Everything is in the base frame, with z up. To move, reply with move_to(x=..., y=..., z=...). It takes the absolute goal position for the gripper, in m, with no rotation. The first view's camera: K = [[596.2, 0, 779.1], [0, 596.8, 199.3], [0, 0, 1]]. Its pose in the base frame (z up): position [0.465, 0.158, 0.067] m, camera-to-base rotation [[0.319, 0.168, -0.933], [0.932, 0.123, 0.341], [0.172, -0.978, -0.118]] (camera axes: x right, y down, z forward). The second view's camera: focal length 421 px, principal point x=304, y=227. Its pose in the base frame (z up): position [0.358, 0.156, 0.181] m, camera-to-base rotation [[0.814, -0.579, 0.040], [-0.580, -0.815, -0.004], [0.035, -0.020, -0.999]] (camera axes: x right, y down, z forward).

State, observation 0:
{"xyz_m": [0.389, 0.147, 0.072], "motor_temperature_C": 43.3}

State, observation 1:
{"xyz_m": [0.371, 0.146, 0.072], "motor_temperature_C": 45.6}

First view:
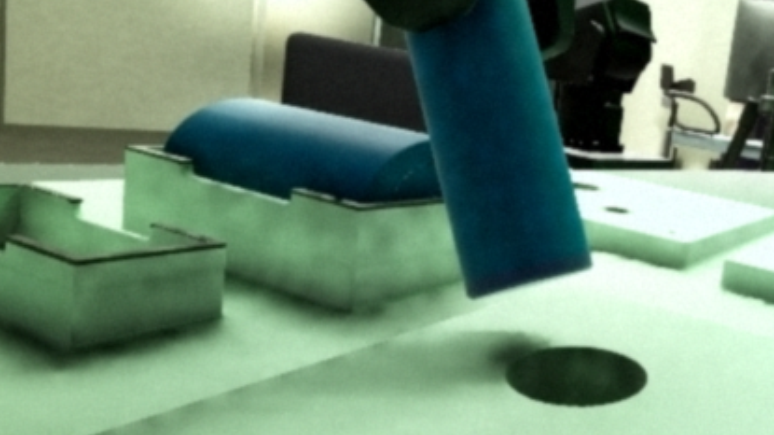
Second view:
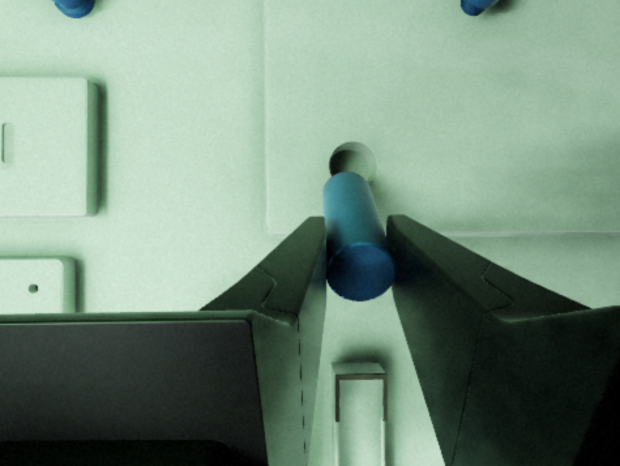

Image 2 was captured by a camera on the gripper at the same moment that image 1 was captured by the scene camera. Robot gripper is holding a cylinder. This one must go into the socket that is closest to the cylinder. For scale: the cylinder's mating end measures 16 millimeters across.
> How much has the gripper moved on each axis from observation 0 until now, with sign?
[-0.018, -0.001, 0.000]

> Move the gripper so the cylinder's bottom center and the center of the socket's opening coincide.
move_to(x=0.380, y=0.153, z=0.064)

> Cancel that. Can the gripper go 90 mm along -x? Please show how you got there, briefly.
Now at [0.371, 0.146, 0.072]
Move by [-0.090, 0.000, 0.000]
x: 0.371 - 0.090 = 0.281
y: 0.146 + 0.000 = 0.146
z: 0.072 + 0.000 = 0.072
Answer: move_to(x=0.281, y=0.146, z=0.072)

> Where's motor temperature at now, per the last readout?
45.6 C
